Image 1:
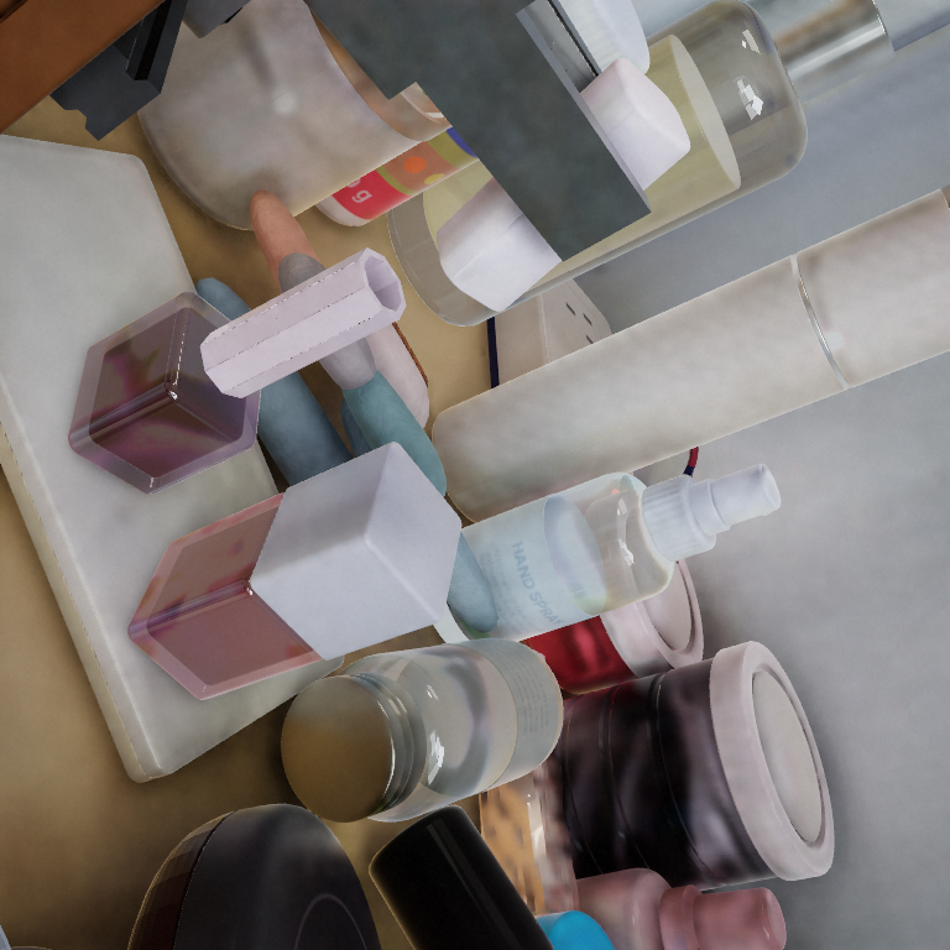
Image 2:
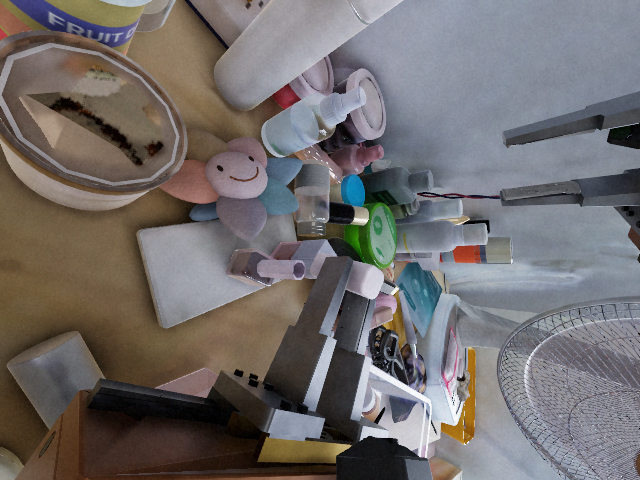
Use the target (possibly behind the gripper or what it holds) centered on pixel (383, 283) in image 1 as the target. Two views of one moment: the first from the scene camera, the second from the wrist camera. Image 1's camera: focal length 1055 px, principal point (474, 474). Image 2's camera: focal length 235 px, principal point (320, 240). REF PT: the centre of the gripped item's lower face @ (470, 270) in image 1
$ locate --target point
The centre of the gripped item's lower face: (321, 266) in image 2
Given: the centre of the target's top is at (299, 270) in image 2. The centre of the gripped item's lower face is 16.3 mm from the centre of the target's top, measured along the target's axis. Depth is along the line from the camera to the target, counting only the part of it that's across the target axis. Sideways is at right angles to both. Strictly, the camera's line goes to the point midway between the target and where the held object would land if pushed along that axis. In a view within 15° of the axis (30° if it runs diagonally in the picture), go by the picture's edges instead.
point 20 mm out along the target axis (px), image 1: (473, 235)
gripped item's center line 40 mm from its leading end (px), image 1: (639, 116)
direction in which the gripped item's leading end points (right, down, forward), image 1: [-0.68, 0.51, 0.52]
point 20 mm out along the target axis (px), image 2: (321, 271)
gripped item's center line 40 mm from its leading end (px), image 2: (368, 281)
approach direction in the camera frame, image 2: [-0.76, 0.05, 0.65]
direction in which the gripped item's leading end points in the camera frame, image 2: [-0.61, -0.11, 0.78]
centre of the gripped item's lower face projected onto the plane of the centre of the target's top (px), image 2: (303, 265)
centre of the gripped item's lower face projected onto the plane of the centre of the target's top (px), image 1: (397, 307)
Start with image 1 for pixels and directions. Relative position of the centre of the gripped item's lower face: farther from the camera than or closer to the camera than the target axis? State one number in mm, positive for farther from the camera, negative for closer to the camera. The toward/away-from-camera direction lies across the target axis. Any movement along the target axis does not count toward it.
0.7
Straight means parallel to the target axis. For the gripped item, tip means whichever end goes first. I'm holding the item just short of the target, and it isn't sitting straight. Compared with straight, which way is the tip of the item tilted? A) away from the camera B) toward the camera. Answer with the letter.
A
